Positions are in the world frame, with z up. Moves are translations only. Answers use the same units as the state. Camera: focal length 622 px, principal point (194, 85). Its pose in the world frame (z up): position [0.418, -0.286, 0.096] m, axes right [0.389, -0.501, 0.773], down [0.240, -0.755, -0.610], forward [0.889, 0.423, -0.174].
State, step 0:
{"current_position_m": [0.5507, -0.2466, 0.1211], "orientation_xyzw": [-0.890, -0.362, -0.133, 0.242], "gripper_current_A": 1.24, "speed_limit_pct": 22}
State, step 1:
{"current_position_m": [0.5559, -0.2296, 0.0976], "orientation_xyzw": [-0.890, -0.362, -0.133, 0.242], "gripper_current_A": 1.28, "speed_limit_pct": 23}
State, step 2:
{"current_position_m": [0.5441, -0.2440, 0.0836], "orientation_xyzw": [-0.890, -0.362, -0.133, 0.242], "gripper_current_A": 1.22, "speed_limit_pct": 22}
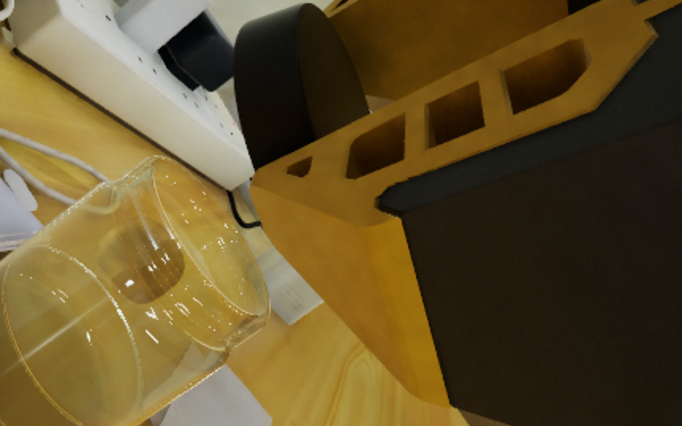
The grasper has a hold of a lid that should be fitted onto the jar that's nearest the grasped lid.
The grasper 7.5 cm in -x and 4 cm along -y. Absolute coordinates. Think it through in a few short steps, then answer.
Now at [0.5441, -0.2440, 0.0836]
Move by [-0.0750, -0.0400, 0.0000]
x: 0.5441 - 0.0750 = 0.4691
y: -0.2440 - 0.0400 = -0.2840
z: 0.0836 + 0.0000 = 0.0836
Final answer: [0.4691, -0.2840, 0.0836]
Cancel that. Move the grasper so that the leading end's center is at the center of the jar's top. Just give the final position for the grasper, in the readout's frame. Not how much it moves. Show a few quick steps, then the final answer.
Now at [0.5441, -0.2440, 0.0836]
Move by [0.0065, -0.0069, -0.0277]
x: 0.5441 + 0.0065 = 0.5506
y: -0.2440 - 0.0069 = -0.2509
z: 0.0836 - 0.0277 = 0.0559
Final answer: [0.5506, -0.2509, 0.0559]
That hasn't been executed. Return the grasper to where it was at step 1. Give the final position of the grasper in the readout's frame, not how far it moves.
[0.5559, -0.2296, 0.0976]
